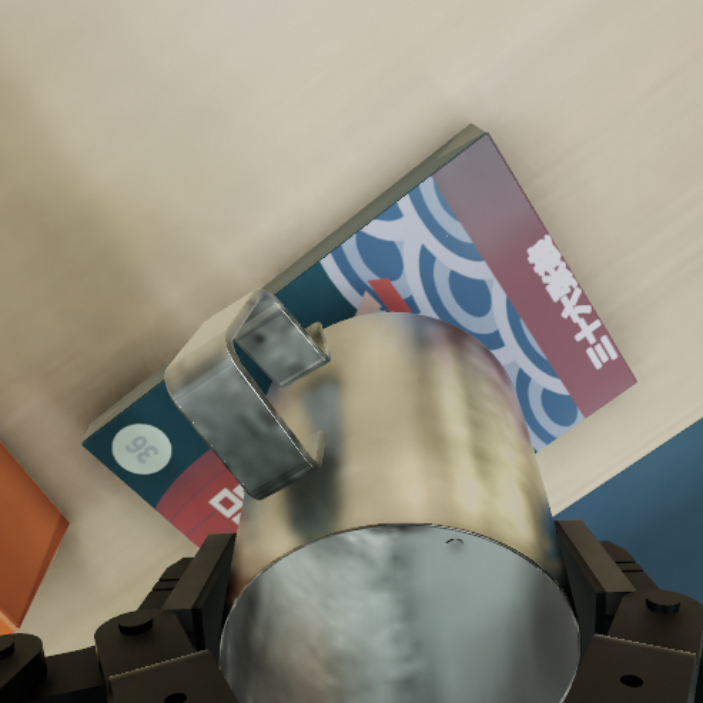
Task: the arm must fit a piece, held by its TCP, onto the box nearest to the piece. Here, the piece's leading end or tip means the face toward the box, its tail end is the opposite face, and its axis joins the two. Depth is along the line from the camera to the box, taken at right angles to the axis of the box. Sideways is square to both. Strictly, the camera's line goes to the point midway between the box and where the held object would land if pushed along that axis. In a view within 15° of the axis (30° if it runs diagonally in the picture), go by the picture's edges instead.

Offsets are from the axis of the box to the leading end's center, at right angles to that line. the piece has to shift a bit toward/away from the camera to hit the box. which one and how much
away, 6.5 mm

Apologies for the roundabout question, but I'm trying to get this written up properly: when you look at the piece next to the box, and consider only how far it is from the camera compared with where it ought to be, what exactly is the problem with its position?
It's too close to the camera

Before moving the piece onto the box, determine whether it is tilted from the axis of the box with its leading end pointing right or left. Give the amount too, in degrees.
right, 10.5°

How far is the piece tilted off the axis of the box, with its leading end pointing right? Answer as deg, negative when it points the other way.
10.5
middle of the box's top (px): [376, 412]
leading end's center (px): [391, 430]
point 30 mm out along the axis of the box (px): [394, 457]
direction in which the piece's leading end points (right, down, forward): [-0.02, -0.52, 0.85]
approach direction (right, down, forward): [-0.19, -0.45, 0.87]
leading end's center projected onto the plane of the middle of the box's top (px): [374, 391]
